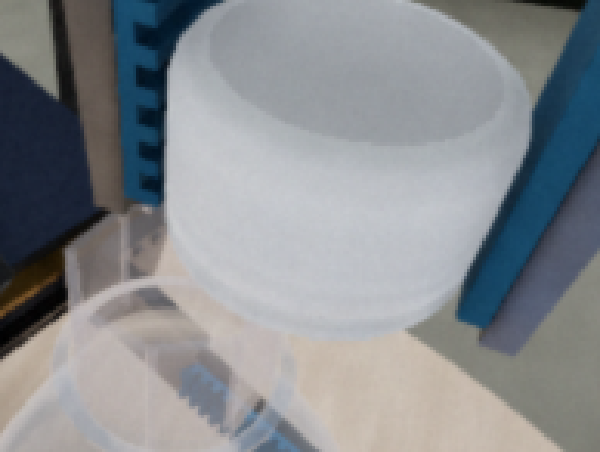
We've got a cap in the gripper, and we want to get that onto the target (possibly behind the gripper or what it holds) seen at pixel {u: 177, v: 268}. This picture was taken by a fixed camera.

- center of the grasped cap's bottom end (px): (313,236)
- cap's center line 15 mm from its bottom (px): (341,122)
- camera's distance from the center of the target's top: 8.1 cm
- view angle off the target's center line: 47°
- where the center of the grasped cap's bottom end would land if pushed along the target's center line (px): (302,285)
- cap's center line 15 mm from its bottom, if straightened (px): (340,117)
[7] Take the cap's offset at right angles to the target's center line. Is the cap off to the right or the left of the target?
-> It's off to the right.
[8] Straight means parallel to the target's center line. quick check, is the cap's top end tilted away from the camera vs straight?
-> no
